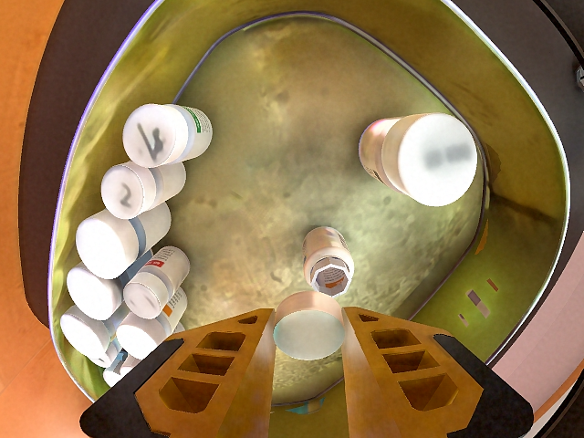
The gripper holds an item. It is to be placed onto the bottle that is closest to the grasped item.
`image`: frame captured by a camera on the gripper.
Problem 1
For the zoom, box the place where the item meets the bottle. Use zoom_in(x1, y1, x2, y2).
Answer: zoom_in(220, 180, 400, 360)
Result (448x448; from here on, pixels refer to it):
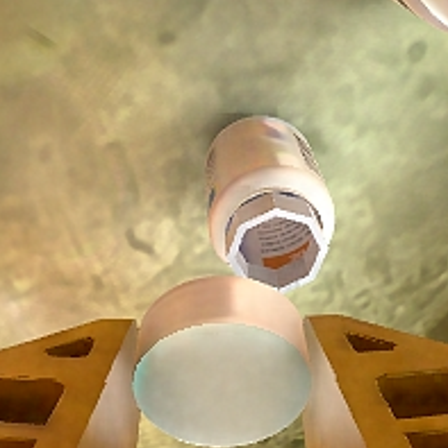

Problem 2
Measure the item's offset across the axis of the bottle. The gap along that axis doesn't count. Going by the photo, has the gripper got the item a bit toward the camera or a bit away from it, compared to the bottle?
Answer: A bit toward the camera, 4.9 mm.

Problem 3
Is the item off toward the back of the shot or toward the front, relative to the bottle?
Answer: Toward the front

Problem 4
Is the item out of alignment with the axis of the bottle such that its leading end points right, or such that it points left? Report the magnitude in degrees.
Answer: 2 deg right

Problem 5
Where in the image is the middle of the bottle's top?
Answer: (278, 254)

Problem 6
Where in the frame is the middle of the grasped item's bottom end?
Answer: (221, 340)

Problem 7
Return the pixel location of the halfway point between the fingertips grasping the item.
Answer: (220, 346)

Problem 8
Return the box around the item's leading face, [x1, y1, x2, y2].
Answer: [139, 273, 304, 397]

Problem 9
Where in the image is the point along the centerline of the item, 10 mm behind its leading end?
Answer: (222, 387)

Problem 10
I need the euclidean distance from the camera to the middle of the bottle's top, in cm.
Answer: 12.9 cm

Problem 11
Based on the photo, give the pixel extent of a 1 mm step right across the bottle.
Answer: 5.4

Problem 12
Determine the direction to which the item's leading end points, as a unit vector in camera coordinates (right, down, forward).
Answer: [0.04, -0.34, 0.94]

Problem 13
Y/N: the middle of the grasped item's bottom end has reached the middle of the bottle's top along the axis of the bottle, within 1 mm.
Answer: no

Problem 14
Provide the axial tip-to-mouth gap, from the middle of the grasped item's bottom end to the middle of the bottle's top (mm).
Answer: 29.5

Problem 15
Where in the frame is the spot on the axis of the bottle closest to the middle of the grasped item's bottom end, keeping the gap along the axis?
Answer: (300, 354)

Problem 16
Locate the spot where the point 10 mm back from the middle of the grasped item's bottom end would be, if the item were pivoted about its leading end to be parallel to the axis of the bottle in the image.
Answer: (224, 385)
